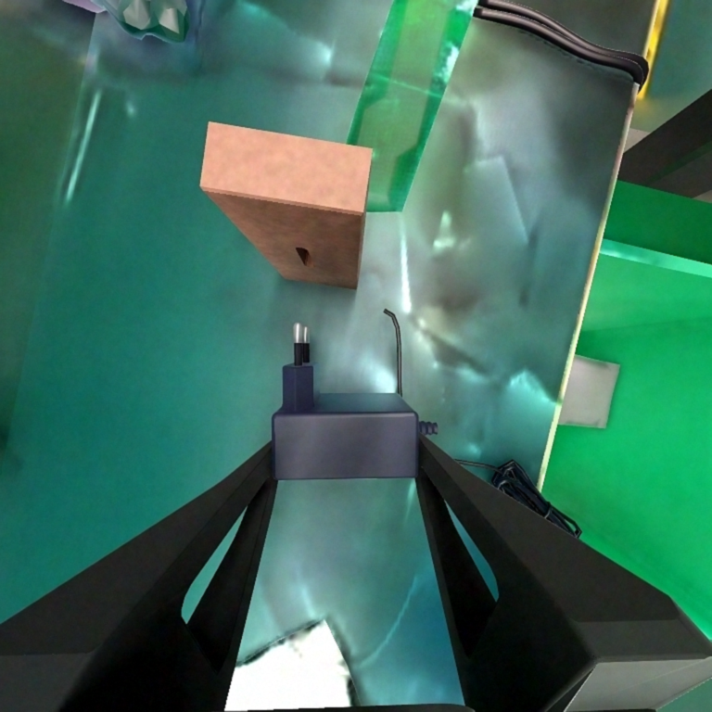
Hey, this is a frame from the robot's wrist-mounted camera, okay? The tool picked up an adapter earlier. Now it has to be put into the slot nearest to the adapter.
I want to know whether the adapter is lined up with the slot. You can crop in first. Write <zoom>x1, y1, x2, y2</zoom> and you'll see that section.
<zoom>100, 220, 440, 560</zoom>
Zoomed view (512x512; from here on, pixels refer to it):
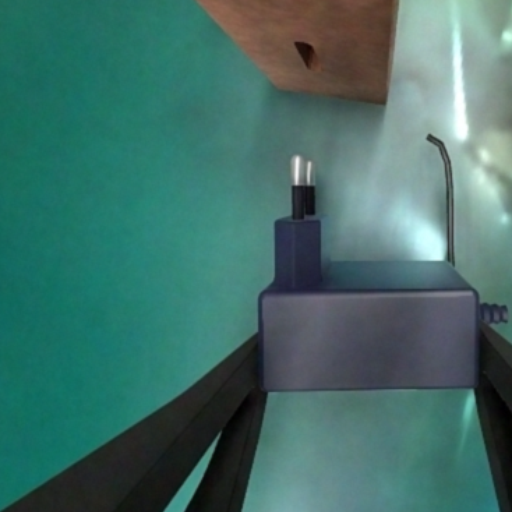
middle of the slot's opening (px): (310, 58)
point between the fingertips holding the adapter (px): (370, 340)
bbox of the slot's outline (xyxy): [294, 41, 323, 72]
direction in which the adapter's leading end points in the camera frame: [0.00, -1.00, -0.04]
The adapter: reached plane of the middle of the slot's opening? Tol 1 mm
no
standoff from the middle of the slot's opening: 30 mm
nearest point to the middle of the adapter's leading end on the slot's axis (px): (296, 155)
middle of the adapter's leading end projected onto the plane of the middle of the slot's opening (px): (317, 62)
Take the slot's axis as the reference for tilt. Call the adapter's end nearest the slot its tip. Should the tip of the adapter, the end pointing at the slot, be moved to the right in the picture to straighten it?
Yes
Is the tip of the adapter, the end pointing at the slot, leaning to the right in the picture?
No
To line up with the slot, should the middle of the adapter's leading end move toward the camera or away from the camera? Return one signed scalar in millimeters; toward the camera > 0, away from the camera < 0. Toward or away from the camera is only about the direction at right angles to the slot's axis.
+2
